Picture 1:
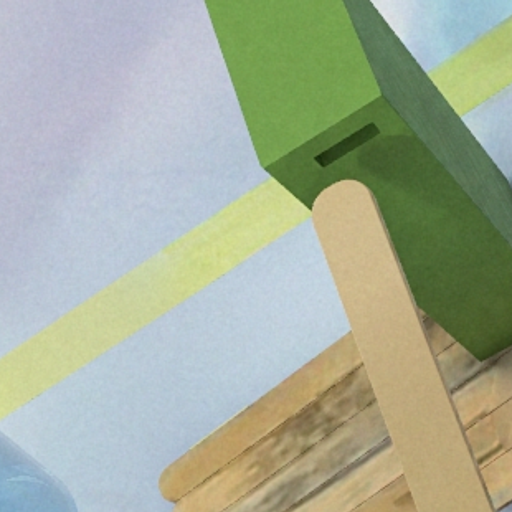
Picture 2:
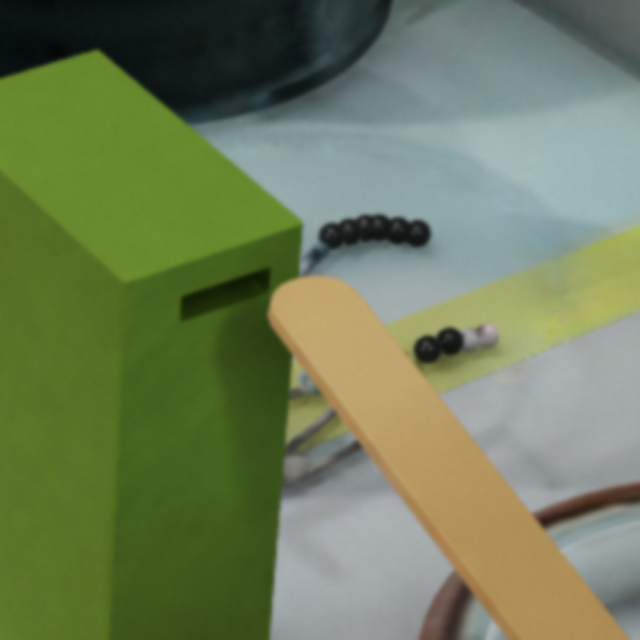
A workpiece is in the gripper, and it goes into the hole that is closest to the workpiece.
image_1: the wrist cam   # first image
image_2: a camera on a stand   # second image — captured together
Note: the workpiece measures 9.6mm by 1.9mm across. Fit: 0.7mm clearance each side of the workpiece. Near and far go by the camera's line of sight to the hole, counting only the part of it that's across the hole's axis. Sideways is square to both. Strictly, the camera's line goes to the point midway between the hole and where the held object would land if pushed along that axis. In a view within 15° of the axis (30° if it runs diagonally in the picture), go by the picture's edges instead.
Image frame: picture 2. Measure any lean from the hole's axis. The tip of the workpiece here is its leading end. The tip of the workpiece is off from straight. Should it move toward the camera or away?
away

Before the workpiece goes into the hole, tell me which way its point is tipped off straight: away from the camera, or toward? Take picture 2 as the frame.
Toward

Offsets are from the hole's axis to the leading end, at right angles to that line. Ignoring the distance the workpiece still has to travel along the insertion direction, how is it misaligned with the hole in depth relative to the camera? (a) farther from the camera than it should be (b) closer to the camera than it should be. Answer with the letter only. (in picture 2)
b

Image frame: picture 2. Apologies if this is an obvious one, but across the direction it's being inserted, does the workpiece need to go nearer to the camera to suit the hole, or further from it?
further
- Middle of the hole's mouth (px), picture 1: (347, 145)
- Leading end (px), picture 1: (334, 186)
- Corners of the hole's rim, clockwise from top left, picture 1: (312, 158), (372, 121), (381, 132), (323, 168)
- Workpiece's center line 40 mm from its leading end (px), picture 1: (429, 440)
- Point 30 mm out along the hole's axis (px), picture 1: (407, 298)
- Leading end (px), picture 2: (295, 284)
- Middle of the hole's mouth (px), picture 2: (225, 294)
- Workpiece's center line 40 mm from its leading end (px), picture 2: (512, 565)
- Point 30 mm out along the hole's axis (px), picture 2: (396, 445)
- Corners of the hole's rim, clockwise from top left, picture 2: (181, 296), (270, 266), (268, 292), (179, 322)
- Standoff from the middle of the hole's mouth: 13.6 mm
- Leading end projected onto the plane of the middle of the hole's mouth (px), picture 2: (219, 218)
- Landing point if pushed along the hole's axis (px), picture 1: (309, 117)
